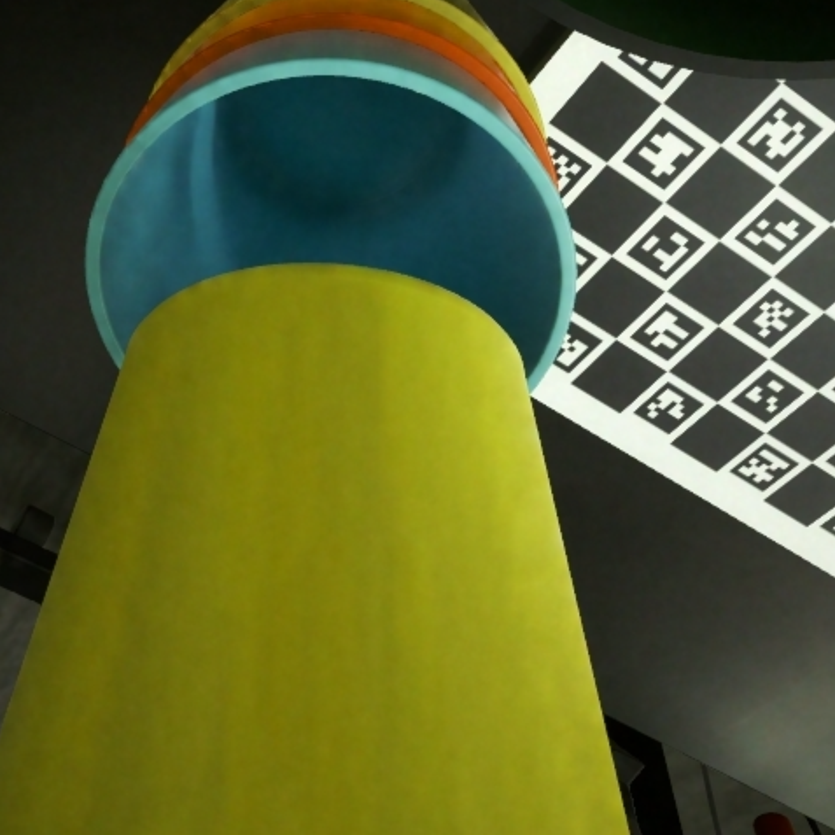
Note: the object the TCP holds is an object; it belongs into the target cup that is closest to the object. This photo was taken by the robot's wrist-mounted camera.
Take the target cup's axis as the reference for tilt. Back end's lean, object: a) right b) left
a

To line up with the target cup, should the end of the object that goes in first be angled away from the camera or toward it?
away

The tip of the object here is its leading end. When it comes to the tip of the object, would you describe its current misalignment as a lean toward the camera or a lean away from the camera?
Toward

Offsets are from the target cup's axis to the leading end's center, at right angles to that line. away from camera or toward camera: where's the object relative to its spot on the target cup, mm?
away from camera, 3.2 mm

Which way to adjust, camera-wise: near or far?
Near.

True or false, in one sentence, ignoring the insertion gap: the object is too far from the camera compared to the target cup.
True, it is too far from the camera.
